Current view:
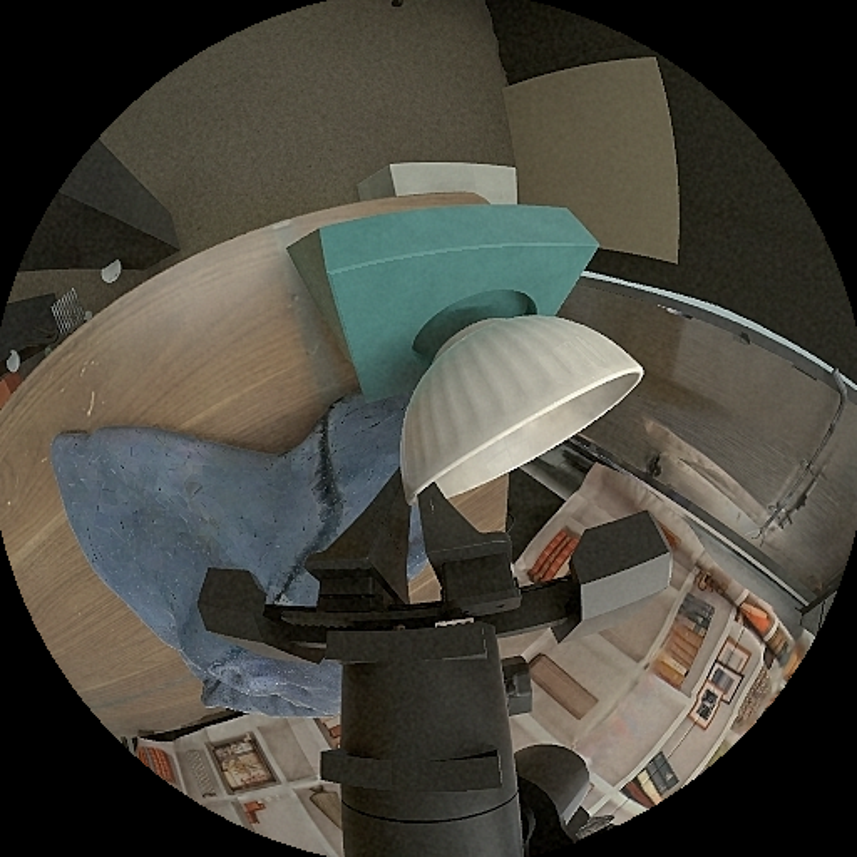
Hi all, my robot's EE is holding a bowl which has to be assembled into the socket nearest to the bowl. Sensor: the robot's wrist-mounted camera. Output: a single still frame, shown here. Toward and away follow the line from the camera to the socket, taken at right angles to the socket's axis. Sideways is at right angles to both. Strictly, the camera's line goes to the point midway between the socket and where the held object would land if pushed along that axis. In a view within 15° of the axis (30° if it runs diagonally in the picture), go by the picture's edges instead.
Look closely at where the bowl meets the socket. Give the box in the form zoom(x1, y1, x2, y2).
zoom(310, 200, 620, 510)
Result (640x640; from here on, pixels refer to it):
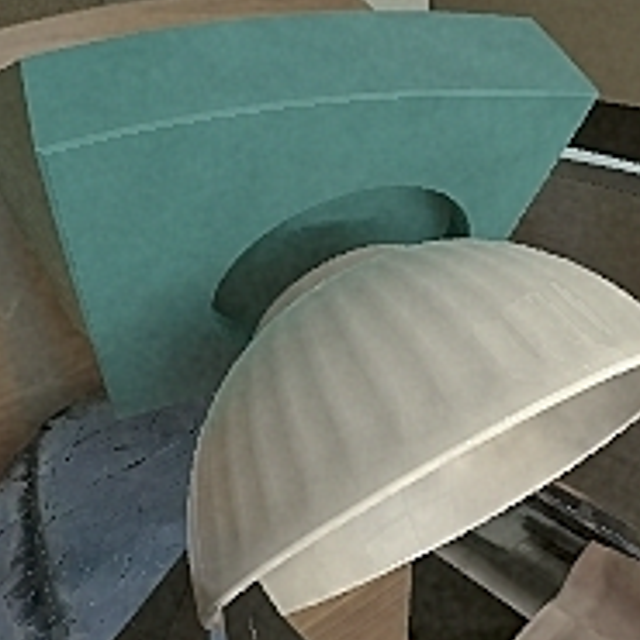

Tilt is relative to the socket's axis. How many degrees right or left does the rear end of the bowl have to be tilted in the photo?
7.1° left.
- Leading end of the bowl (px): [342, 312]
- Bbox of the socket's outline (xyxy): [211, 186, 469, 352]
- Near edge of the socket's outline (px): [311, 206]
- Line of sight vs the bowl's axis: 62.8°
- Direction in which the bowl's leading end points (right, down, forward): [-0.41, -0.86, 0.32]
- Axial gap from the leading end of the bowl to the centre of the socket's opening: 8.2 mm
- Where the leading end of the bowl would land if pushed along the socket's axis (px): [331, 289]
